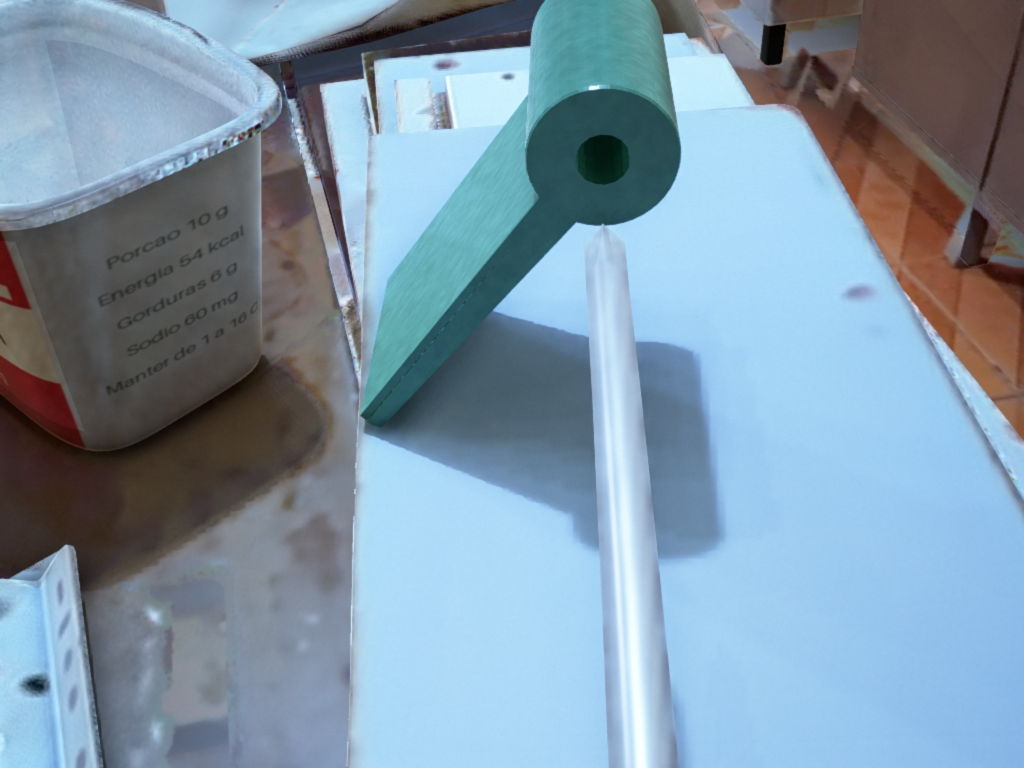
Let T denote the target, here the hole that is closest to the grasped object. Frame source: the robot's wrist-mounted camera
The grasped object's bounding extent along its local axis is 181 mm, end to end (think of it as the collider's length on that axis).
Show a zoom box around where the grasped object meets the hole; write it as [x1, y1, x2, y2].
[360, 20, 780, 440]
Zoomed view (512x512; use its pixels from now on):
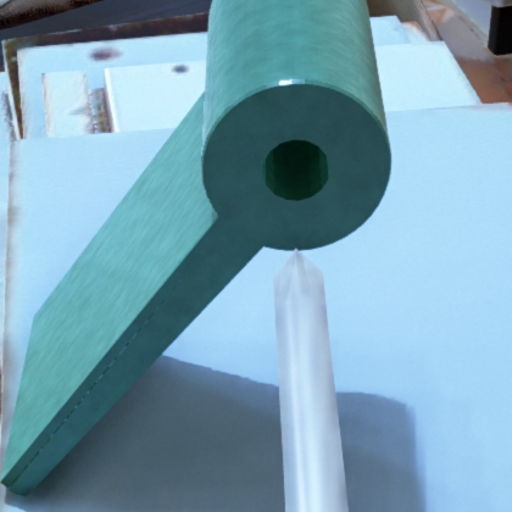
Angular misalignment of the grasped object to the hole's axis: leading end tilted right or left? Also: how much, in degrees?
0.7 degrees left
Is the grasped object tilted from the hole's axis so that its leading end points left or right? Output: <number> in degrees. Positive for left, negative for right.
0.7
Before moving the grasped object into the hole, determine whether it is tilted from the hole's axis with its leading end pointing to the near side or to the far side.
far side
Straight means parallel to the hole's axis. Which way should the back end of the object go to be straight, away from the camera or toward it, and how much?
Away from the camera, 2.5 degrees.
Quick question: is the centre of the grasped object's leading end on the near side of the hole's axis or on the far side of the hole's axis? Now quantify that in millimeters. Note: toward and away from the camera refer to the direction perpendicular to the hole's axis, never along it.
3.2 mm to the near side
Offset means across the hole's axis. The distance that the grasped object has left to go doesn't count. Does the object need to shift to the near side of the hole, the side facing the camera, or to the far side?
far
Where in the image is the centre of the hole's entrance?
[296, 170]
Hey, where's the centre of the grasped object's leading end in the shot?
[296, 251]
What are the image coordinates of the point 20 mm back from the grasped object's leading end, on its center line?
[304, 361]
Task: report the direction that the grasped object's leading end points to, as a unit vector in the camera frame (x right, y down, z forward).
[0.03, -0.60, 0.80]
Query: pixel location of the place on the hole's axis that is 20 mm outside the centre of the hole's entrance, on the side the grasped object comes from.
[300, 264]
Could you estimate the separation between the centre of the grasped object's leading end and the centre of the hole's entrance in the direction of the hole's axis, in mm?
22.6
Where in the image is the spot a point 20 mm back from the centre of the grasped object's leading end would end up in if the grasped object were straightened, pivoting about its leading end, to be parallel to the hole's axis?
[302, 369]
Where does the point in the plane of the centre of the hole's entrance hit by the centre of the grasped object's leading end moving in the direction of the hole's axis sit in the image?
[291, 145]
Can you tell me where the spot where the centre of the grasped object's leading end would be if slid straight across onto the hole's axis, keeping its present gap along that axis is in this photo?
[301, 278]
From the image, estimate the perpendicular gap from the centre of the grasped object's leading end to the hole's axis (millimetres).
3.2
